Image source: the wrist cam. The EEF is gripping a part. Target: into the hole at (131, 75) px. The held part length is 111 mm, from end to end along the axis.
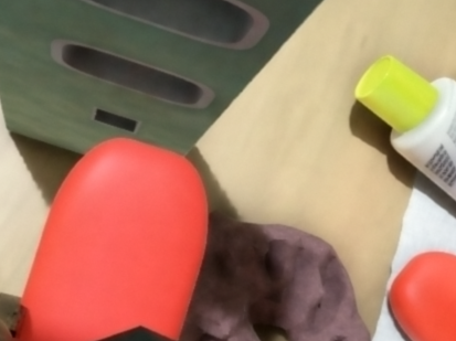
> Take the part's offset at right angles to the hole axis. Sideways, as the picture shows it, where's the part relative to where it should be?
Too far right

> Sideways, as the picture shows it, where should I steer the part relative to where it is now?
Further left

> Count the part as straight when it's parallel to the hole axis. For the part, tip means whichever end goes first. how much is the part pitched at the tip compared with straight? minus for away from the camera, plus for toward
+13°

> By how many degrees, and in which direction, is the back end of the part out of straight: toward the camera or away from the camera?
13°, away from the camera

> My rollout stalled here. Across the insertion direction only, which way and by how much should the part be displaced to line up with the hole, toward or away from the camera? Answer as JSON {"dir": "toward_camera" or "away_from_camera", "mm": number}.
{"dir": "away_from_camera", "mm": 14.2}

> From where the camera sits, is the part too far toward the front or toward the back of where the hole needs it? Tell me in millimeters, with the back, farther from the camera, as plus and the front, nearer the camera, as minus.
-14.2 mm

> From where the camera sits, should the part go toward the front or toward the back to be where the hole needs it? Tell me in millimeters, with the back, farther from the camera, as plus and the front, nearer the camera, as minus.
+14.2 mm
